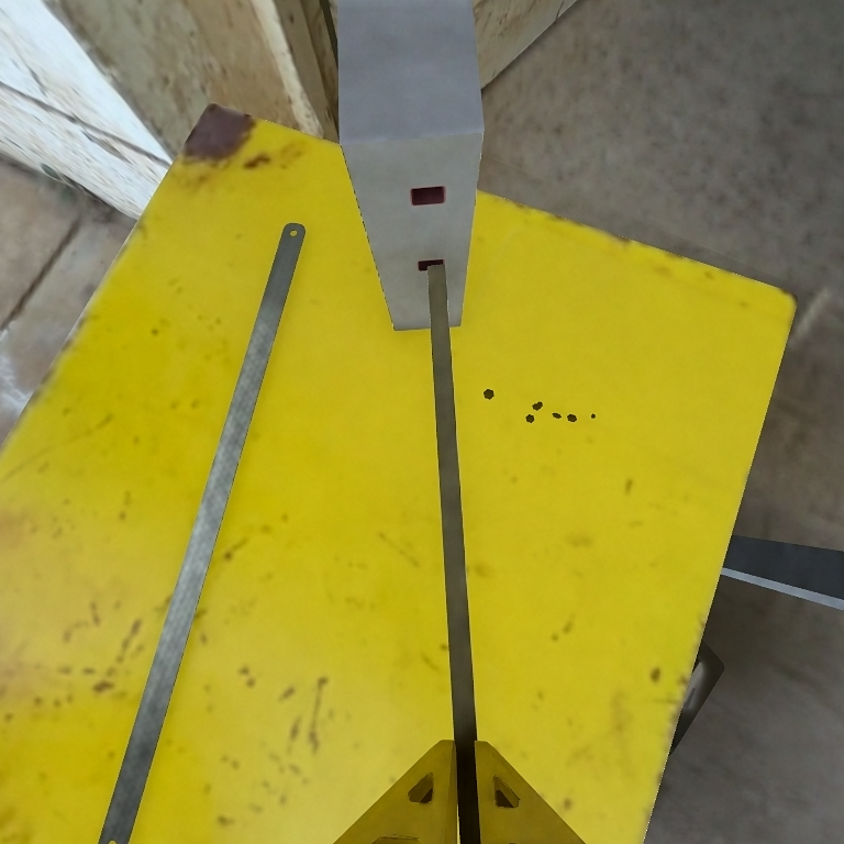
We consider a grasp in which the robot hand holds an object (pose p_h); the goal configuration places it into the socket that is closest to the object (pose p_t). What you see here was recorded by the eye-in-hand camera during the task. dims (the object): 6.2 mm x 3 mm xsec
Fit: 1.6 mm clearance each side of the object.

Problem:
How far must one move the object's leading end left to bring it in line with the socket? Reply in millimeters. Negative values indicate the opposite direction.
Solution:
2
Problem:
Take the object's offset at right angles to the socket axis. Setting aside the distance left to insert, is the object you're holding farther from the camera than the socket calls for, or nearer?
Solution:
Nearer
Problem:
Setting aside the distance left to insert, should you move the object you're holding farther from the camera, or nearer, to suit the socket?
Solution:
Farther
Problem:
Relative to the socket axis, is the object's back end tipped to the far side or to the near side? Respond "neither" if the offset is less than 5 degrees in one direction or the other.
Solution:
neither
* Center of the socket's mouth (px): (431, 265)
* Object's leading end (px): (436, 267)
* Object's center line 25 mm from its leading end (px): (440, 335)
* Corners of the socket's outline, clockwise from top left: (418, 261), (443, 259), (443, 269), (419, 271)
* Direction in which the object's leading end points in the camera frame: [-0.05, -0.98, 0.20]
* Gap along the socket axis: 7 mm
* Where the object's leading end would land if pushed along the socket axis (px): (435, 248)
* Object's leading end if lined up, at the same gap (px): (432, 282)
